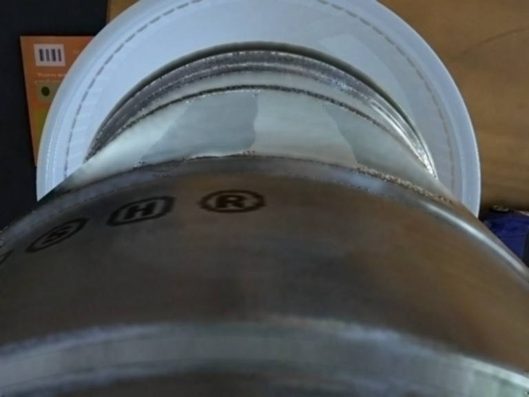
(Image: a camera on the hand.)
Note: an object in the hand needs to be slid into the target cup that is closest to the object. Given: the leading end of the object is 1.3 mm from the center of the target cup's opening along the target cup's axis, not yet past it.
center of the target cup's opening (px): x=257, y=206
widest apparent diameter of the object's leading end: 366 px
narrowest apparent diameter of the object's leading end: 346 px
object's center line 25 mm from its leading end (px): x=256, y=267
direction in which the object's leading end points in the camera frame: [0.01, -0.27, 0.96]
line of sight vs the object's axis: 19°
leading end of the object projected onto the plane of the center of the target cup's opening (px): x=258, y=229
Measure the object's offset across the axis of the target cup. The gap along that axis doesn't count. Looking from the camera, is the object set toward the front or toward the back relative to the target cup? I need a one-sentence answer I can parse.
It is set toward the back.
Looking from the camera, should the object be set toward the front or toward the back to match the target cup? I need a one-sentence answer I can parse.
It should be set toward the front.
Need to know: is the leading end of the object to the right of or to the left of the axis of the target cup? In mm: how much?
1 mm right
